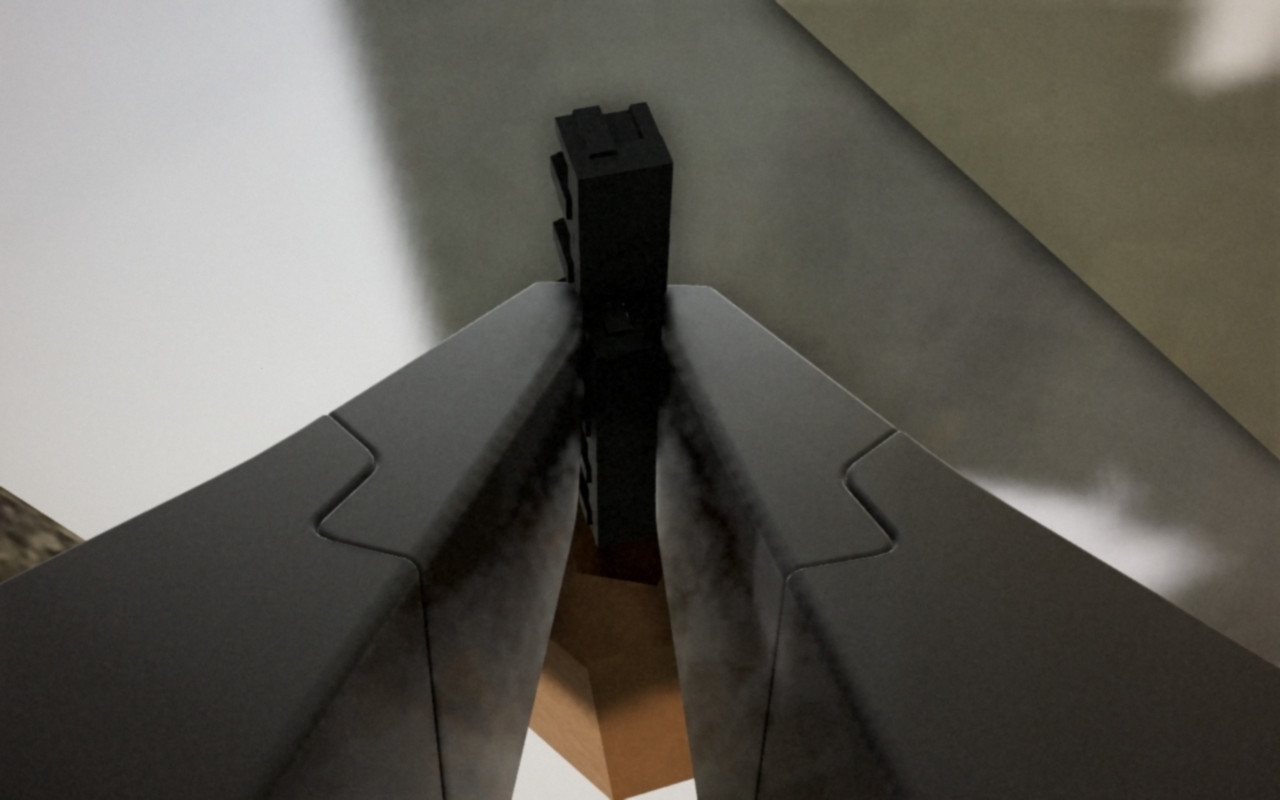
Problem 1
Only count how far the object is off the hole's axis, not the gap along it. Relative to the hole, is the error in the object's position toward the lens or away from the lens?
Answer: Away from the lens
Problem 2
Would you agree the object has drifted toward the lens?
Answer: No
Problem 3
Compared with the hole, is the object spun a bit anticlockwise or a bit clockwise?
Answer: anticlockwise
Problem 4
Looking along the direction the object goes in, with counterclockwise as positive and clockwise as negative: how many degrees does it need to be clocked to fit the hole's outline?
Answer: -30°
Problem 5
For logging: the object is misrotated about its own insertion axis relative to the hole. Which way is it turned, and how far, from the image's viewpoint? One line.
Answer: counterclockwise 30 degrees
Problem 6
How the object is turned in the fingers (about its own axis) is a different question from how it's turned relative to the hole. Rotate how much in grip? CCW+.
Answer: -17°
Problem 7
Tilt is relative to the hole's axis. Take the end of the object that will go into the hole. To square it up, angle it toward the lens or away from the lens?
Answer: Toward the lens
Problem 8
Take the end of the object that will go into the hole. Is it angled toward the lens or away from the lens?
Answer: Away from the lens
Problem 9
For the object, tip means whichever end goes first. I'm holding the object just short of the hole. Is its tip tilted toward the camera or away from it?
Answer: Away from the camera.
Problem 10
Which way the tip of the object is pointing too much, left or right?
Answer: It points too much to the left.
